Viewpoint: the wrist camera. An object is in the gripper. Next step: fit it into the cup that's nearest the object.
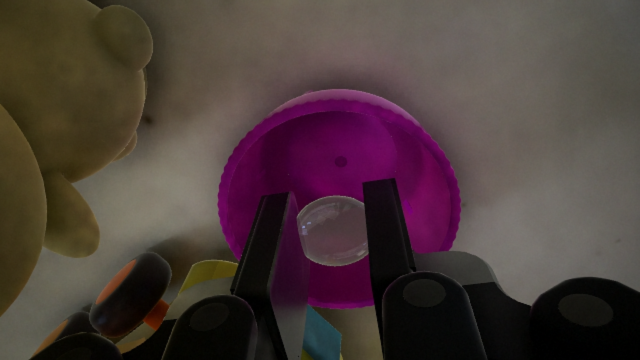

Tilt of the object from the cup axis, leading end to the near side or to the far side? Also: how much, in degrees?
near side, 6 degrees

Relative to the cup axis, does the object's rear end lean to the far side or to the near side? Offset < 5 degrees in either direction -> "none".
far side

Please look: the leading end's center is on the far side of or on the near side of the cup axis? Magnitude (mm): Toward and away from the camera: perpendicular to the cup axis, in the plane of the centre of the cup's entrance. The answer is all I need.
near side, 1 mm

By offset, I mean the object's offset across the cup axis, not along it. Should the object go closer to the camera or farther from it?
Farther

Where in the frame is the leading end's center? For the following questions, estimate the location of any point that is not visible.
(335, 224)

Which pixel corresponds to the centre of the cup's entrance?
(337, 218)

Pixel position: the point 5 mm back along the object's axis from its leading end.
(335, 238)

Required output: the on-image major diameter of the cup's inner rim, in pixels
225 px

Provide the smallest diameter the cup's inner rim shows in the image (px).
191 px

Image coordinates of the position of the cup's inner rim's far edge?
(331, 303)

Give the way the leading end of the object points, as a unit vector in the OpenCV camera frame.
[0.03, -0.55, 0.83]

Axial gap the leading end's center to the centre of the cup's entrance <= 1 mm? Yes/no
no

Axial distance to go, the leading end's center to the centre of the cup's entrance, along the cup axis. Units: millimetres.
4 mm

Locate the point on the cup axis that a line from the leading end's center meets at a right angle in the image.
(336, 227)

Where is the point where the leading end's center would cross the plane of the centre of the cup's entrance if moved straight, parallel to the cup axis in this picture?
(336, 215)

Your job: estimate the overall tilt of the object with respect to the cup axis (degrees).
7 degrees
